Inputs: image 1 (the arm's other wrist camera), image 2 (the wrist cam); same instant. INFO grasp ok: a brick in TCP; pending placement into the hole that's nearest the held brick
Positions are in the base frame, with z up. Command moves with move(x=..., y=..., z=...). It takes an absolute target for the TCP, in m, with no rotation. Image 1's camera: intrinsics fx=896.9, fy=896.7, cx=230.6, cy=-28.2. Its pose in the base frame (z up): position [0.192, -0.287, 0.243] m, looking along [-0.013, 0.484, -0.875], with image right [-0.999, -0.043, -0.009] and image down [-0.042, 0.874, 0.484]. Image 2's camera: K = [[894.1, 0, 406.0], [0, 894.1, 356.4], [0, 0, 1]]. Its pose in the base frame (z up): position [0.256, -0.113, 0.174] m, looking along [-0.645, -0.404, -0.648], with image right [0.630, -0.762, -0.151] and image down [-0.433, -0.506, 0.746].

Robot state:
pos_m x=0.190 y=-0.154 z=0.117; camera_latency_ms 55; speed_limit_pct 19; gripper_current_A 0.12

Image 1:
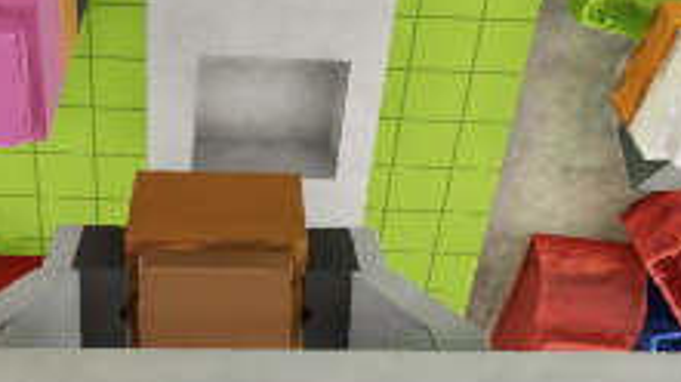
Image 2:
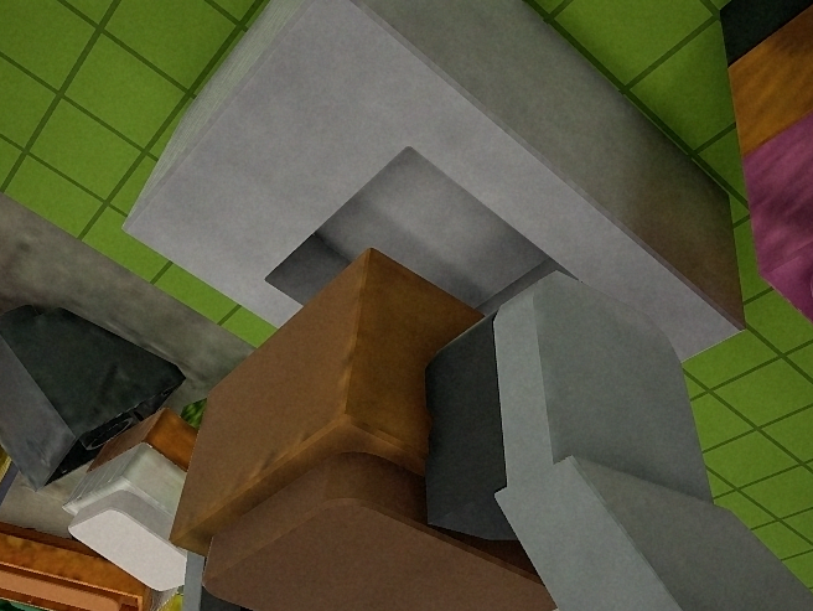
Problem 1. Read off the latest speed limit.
19%
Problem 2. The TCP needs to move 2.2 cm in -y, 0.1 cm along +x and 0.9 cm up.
move(x=0.191, y=-0.176, z=0.126)
